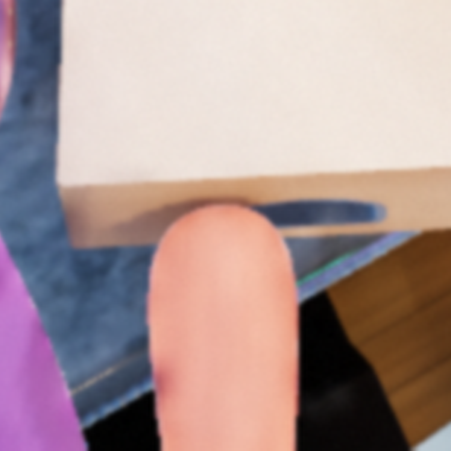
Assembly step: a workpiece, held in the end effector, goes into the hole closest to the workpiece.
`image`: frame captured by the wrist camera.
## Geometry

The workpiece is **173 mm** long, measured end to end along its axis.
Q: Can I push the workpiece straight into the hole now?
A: No. Swing the workpiece's rear end 3 degrees further from the camera, pivoting on its leading end. Shift the workpiece 1.3 cm to the right and 0.6 cm further from the camera. Then guide it straight in.
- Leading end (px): [221, 211]
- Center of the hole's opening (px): [304, 213]
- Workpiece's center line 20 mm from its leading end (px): [227, 331]
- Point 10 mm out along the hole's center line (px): [311, 271]
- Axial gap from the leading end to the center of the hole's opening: 0.1 cm
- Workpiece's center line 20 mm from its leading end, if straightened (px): [229, 334]
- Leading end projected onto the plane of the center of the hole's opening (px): [221, 203]
